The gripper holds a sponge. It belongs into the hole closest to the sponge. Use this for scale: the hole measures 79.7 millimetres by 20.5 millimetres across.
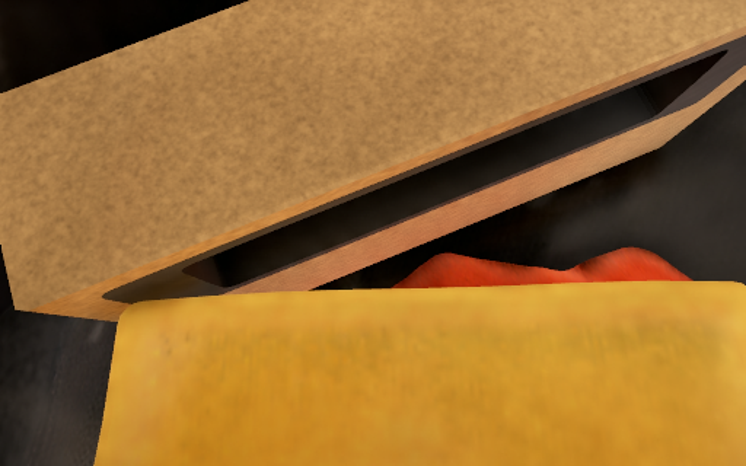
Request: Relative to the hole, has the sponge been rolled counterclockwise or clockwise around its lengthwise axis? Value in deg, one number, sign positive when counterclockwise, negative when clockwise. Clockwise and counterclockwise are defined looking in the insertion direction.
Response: 1

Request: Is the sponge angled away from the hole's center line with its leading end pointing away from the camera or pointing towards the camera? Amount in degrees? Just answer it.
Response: Away, 14°

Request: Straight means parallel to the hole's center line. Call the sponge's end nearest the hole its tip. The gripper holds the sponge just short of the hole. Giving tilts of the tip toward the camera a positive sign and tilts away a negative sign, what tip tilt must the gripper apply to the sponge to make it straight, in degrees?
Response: +14°

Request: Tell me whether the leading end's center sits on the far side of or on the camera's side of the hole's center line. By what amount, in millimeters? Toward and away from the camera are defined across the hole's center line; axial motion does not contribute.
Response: Camera's side, 3.0 mm

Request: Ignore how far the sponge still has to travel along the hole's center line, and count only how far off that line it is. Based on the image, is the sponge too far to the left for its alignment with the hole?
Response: Yes

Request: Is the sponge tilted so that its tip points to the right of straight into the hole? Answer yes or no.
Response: yes

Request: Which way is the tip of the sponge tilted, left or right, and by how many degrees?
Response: Right, 19 degrees

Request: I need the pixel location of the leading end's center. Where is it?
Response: (421,304)

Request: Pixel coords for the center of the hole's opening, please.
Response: (454,180)

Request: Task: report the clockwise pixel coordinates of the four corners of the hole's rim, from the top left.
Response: (174,269), (735,45), (658,115), (226,289)

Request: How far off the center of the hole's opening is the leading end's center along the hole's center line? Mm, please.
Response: 15.2 mm

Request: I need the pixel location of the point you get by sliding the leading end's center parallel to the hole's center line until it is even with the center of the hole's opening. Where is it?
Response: (380,208)

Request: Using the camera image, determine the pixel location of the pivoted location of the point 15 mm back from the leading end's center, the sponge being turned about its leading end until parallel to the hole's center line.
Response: (466,408)
